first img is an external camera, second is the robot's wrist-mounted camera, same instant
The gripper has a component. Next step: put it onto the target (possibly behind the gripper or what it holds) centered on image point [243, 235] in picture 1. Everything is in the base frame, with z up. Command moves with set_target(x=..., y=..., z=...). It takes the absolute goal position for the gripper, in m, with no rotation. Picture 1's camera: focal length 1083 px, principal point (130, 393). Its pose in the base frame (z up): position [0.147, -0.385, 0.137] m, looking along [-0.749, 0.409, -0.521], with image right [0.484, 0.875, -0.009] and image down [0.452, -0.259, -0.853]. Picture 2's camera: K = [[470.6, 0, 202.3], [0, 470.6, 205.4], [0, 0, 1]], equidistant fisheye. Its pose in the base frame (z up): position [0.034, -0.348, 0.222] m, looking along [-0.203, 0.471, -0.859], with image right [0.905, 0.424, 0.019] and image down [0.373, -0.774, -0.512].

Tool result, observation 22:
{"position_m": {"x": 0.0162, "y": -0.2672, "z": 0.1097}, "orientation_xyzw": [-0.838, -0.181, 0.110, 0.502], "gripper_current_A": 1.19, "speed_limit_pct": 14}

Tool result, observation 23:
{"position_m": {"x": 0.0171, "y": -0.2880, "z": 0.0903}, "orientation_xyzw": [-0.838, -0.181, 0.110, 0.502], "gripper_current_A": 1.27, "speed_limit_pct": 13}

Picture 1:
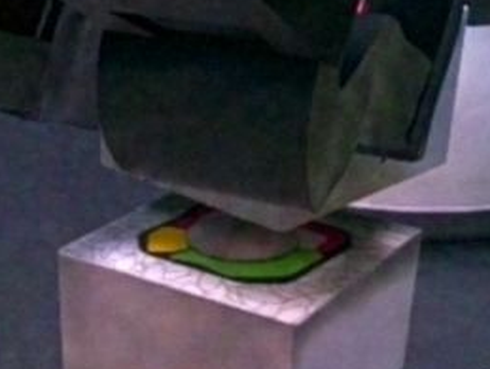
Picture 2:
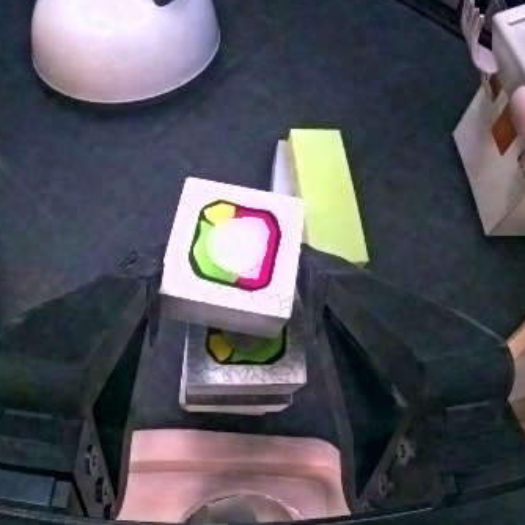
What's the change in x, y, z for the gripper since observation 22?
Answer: {"x": 0.0009, "y": -0.0208, "z": -0.0194}

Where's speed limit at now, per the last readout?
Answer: 13%

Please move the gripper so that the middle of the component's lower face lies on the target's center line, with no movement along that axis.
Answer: set_target(x=0.0293, y=-0.3014, z=0.0903)
